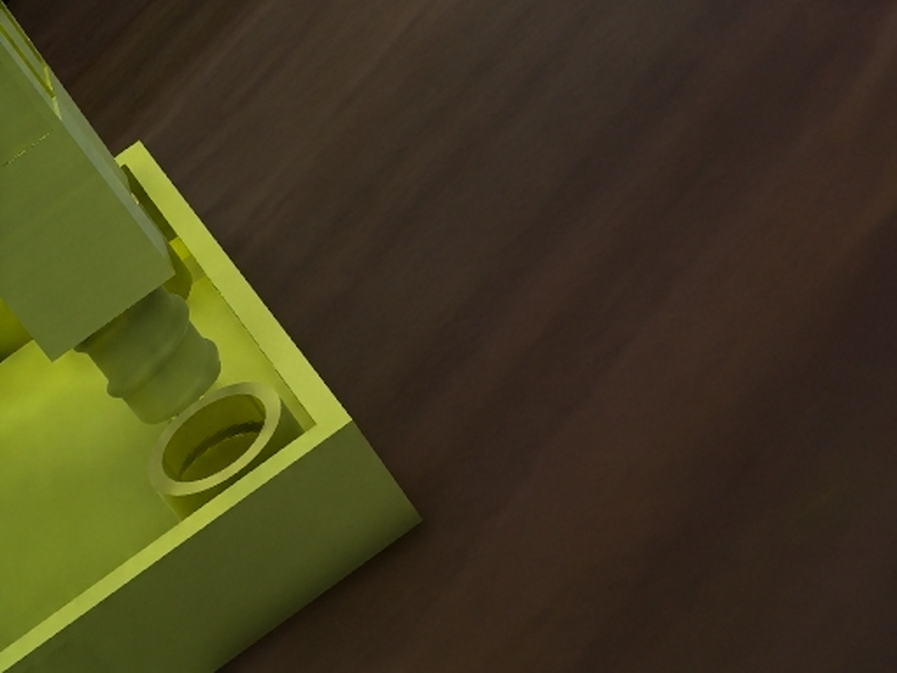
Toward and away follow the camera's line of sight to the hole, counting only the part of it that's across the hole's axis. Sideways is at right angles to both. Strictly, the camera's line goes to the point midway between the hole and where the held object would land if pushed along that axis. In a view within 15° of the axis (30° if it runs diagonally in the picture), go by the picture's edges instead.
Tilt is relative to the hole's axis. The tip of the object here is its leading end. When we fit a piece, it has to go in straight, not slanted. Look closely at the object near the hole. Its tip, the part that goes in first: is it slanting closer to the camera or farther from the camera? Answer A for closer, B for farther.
A

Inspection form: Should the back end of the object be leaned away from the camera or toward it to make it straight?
The back end should be leaned 13° toward the camera.

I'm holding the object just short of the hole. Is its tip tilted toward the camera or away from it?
Toward the camera.
